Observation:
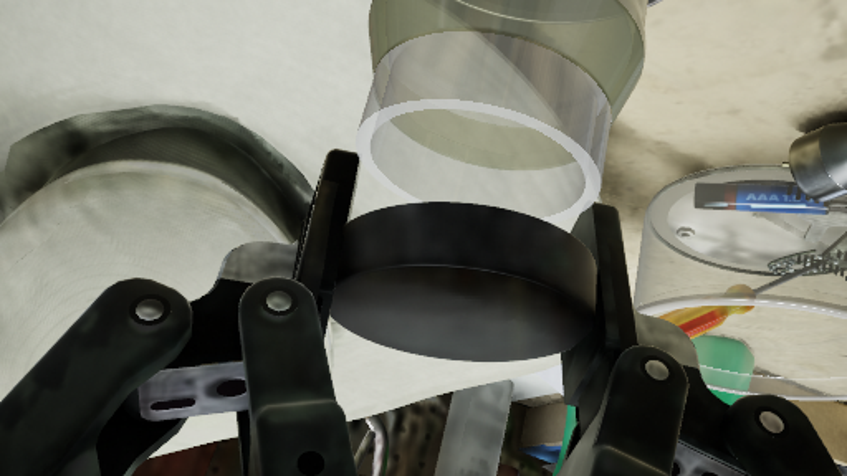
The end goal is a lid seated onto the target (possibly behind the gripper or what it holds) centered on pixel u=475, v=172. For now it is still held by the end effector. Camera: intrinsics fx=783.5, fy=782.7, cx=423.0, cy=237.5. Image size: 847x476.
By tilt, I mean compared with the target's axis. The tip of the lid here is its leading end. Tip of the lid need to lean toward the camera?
Yes

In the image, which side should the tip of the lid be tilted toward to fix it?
Right

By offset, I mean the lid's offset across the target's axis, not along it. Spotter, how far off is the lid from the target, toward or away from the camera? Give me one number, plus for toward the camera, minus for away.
-25.7 mm

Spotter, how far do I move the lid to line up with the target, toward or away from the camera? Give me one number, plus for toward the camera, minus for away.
+25.7 mm

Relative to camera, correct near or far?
Near
